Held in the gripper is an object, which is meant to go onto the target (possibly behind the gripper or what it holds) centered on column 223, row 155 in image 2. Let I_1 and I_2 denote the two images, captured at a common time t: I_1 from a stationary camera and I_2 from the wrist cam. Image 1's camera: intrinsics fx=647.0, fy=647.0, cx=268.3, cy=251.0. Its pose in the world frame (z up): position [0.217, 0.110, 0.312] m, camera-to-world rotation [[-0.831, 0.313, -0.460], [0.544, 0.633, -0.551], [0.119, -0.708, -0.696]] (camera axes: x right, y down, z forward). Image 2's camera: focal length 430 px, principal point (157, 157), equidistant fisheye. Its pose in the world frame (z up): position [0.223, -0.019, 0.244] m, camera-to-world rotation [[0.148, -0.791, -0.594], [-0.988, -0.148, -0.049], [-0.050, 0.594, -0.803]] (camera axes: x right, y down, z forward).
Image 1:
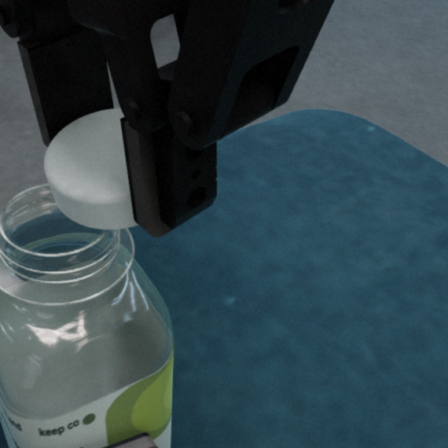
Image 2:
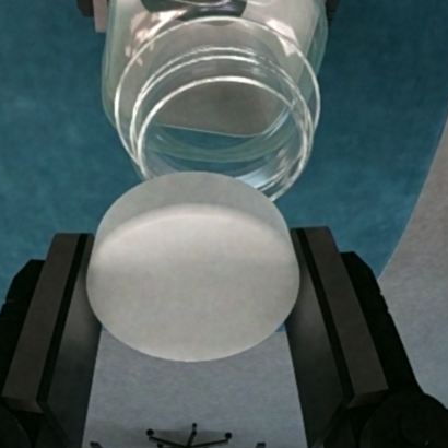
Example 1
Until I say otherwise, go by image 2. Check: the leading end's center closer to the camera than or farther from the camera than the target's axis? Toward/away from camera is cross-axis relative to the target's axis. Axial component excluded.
farther
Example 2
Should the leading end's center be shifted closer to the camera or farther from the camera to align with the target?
closer
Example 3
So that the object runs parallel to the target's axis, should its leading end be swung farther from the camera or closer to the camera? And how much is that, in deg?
closer, 10.7°
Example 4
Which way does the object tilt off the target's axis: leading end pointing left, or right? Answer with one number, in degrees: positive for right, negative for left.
-1.1
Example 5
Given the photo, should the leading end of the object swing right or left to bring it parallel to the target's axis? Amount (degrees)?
right, 1.1°
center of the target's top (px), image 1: (56, 216)
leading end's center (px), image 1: (120, 179)
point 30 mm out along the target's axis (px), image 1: (43, 130)
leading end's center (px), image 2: (192, 258)
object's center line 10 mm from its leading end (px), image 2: (193, 292)
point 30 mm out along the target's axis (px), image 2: (238, 288)
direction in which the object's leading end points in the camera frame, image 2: [0.05, -0.43, 0.90]
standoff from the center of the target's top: 9 mm
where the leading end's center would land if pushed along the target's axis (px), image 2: (192, 226)
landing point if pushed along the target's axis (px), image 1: (121, 202)
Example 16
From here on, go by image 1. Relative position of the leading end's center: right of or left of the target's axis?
right
